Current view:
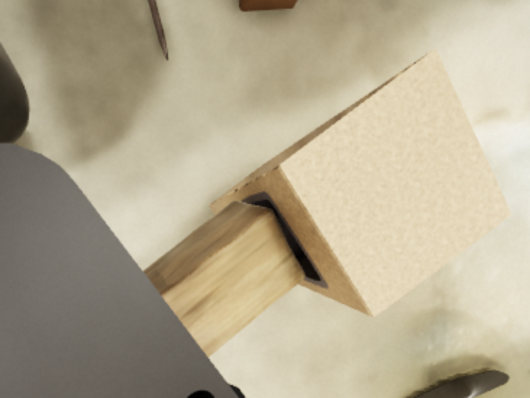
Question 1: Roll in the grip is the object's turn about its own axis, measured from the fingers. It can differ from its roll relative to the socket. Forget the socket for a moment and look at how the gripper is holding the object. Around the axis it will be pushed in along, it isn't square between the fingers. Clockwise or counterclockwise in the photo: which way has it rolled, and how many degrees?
clockwise, 14 degrees
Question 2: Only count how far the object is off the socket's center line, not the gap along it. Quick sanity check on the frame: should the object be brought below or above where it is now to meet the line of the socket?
Below
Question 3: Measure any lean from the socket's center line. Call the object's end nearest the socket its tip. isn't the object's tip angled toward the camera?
no
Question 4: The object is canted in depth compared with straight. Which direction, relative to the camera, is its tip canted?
Away from the camera
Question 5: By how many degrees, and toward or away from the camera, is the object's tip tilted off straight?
3 degrees, away from the camera.
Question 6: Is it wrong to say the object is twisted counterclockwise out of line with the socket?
Yes
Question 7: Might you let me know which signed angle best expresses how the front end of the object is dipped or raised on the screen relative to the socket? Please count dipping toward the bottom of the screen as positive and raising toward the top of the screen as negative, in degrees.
-2°
